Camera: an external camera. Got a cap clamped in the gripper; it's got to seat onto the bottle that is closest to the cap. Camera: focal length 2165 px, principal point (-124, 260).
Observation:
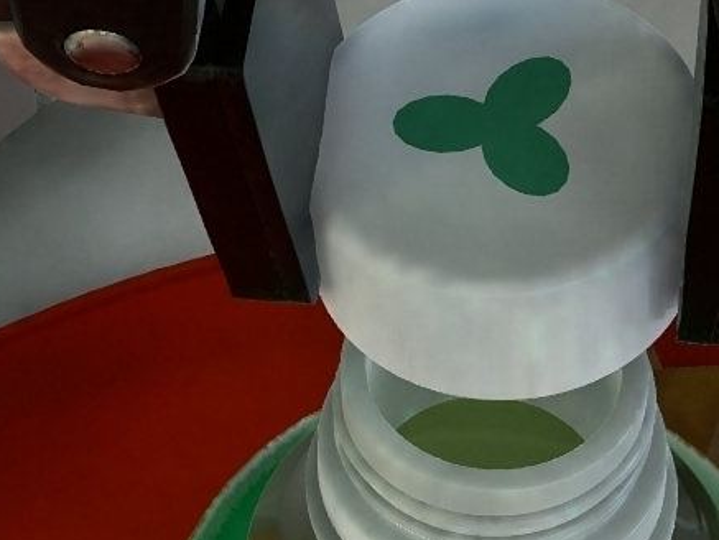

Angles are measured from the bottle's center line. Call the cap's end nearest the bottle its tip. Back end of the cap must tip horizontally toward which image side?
Right
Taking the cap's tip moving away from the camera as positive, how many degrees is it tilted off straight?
6°
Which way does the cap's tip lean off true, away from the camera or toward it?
Away
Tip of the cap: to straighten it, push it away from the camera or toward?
Toward
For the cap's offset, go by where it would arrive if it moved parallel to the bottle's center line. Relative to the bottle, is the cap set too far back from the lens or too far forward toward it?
Too far back from the lens, 3.6 mm.
